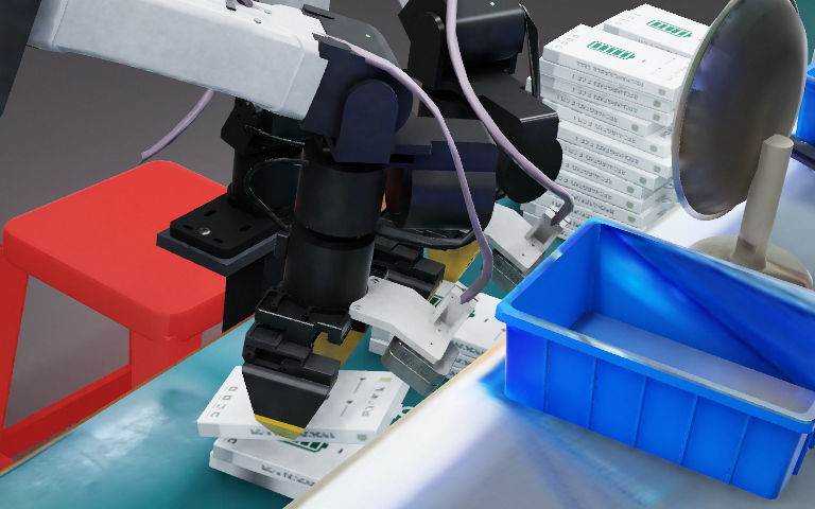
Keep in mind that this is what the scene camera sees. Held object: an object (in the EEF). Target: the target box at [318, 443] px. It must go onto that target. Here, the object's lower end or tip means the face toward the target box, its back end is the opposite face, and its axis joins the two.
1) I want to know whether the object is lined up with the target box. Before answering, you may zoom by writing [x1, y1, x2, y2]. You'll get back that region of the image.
[60, 69, 500, 509]
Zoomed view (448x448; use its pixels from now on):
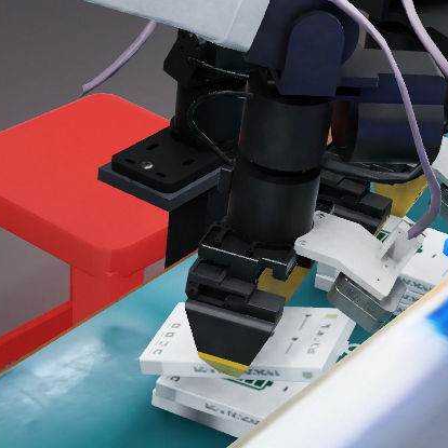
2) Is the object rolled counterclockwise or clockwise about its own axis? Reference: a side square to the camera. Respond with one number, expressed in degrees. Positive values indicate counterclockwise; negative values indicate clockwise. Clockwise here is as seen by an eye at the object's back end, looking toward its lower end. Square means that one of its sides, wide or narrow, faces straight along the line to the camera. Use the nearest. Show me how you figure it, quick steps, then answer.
Across its lower end, its midline runs from (161, 345) to (341, 353)
Square to the camera, that would run from (155, 365) to (343, 333)
So it's rolled about 23° clockwise
So: -23
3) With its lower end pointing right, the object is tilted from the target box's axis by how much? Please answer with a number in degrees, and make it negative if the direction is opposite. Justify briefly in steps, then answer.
Lower end at (250, 349)
10 mm back along its center line: (248, 337)
If it were straight, that would be at (251, 337)
The difference has a component of 3.3 px left
At about 1.45 px/mm, that's 3.3 / 1.45 = 2.3 mm
Its back end leans asin(2.3 / 10) = 13° that way, so its lower end points right
So: 13
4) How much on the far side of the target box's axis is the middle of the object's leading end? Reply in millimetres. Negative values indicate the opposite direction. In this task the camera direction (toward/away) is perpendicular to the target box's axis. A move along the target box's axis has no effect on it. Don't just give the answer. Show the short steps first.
Lower end at (250, 349), target box at (262, 381)
Gap along the axis ≈ 44.7 mm
Pushed straight on, it lands at (244, 401)
Its miss has a component of 21.9 px toward the camera
Scale that way ≈ 0.82 px/mm
Offset = 21.9 / 0.82 = 26.7 mm
So: -26.7
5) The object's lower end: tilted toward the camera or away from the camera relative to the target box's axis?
toward
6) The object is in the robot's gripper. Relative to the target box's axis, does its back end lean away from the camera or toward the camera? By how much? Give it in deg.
4 degrees away
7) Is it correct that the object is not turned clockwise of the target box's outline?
Yes
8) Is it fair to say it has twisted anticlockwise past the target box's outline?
Yes
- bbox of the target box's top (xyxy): [155, 328, 368, 439]
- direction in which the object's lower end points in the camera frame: [0.11, 0.90, 0.43]
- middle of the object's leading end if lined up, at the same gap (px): (268, 329)
